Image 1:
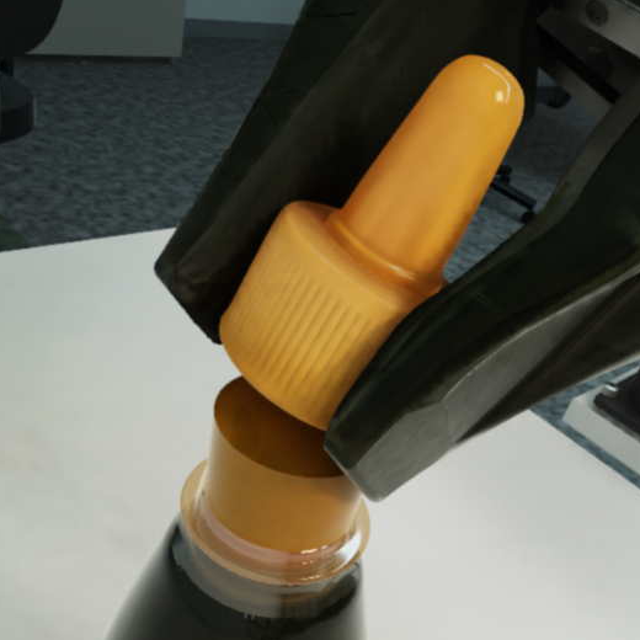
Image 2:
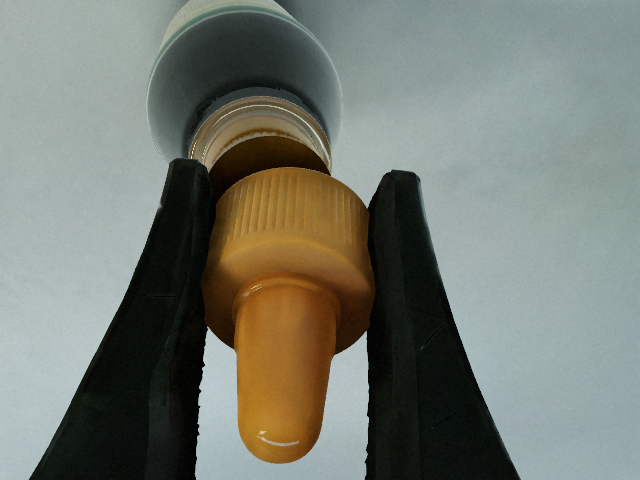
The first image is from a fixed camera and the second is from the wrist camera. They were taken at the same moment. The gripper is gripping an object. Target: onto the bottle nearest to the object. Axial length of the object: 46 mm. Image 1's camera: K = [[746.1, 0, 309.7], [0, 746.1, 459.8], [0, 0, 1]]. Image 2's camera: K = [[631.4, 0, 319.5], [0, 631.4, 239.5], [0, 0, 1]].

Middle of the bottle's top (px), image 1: [299, 419]
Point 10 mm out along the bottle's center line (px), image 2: [275, 221]
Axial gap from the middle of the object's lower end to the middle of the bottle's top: 4.5 mm
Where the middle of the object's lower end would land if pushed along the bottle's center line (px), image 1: [306, 394]
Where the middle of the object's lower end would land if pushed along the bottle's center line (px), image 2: [288, 224]
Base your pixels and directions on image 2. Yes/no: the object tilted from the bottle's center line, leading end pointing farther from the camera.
No
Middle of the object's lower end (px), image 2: [291, 234]
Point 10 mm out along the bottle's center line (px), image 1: [314, 362]
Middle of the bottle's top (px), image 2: [269, 200]
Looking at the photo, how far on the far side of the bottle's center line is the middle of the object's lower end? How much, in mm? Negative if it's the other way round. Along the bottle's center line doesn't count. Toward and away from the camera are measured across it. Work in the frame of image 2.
6.1
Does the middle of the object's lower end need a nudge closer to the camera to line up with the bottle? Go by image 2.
Yes
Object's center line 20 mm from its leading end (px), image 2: [287, 311]
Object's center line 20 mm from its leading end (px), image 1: [382, 256]
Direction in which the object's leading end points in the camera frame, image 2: [0.01, -0.64, 0.77]
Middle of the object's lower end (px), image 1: [312, 370]
